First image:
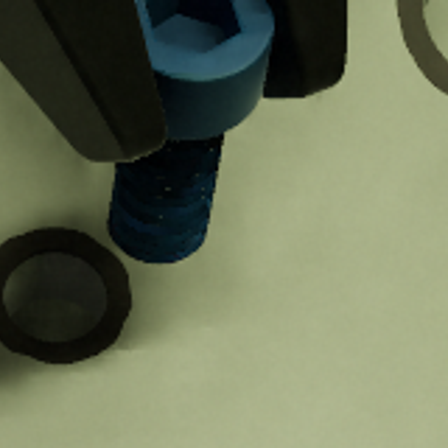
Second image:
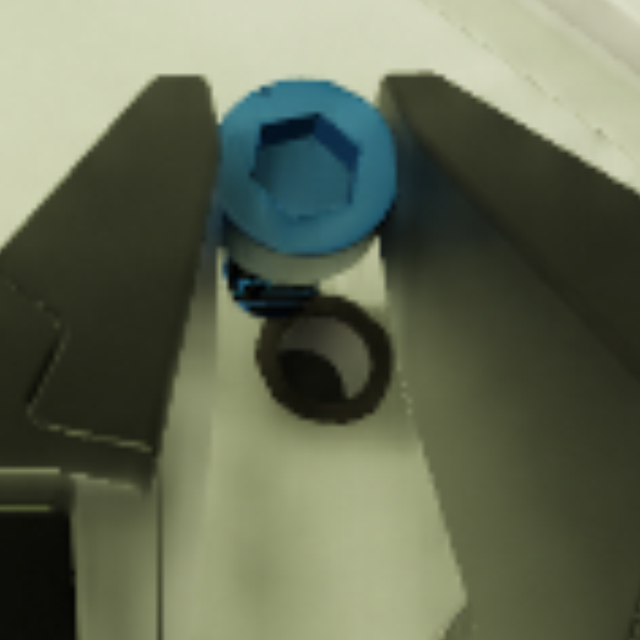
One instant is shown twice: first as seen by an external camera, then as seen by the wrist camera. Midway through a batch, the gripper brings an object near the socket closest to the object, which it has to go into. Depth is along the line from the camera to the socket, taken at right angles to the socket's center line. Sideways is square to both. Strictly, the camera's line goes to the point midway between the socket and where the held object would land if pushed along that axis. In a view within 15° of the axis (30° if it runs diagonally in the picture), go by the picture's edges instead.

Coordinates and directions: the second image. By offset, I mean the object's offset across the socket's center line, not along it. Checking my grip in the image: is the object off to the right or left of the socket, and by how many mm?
Left, 8.0 mm

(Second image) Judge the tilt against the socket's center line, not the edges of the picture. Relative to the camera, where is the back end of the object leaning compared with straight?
Toward the camera

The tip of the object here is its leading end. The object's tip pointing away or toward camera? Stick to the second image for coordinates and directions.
away

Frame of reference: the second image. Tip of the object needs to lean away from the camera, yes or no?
No

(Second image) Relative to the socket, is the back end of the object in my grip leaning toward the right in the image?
No
